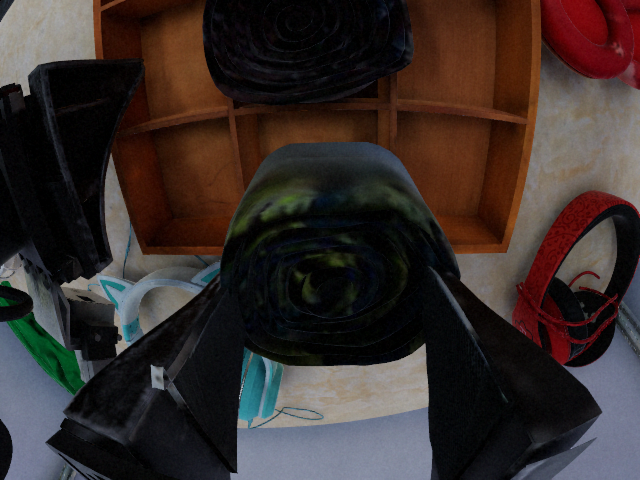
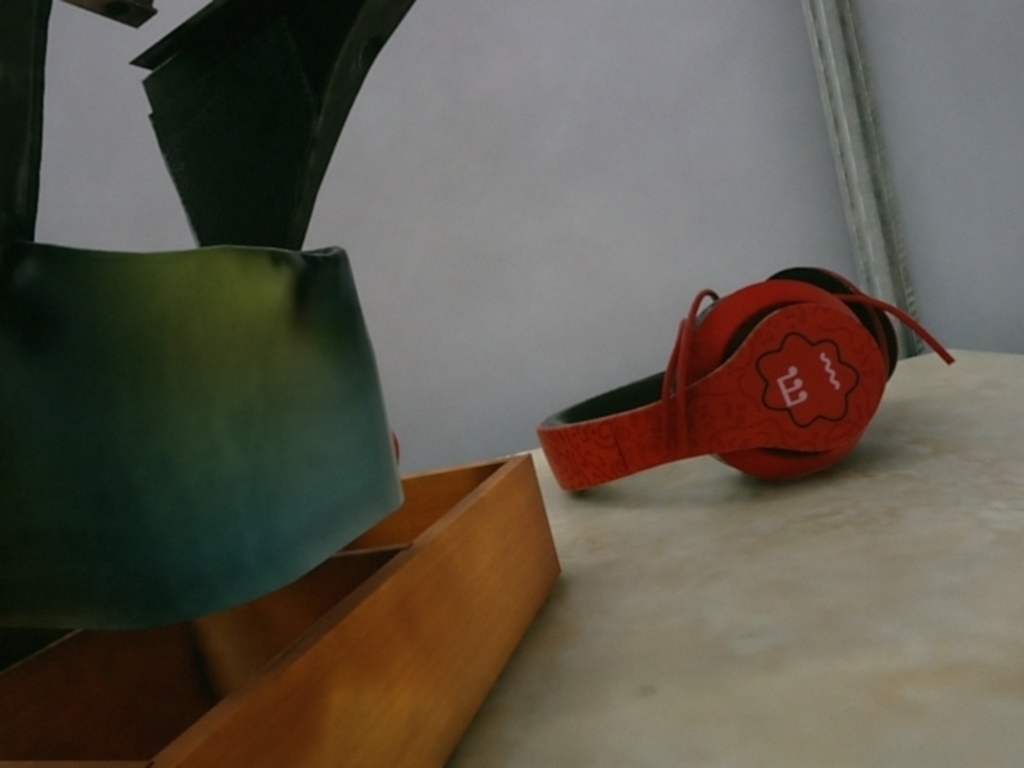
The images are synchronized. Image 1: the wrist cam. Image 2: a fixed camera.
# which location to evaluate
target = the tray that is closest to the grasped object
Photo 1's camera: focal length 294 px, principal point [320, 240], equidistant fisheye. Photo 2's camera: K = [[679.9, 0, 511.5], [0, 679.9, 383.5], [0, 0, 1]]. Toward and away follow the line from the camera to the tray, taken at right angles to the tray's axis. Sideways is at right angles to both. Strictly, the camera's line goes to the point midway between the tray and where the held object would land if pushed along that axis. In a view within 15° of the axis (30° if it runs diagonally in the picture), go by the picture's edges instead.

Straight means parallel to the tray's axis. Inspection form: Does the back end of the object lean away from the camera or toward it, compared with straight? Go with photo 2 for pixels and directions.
The back end leans 3° toward the camera.

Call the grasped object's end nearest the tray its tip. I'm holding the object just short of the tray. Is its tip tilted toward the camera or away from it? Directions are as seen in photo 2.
Away from the camera.

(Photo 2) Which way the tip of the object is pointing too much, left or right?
It points too much to the left.

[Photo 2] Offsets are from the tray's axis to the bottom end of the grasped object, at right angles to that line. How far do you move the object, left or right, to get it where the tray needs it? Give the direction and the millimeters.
15.5 mm left
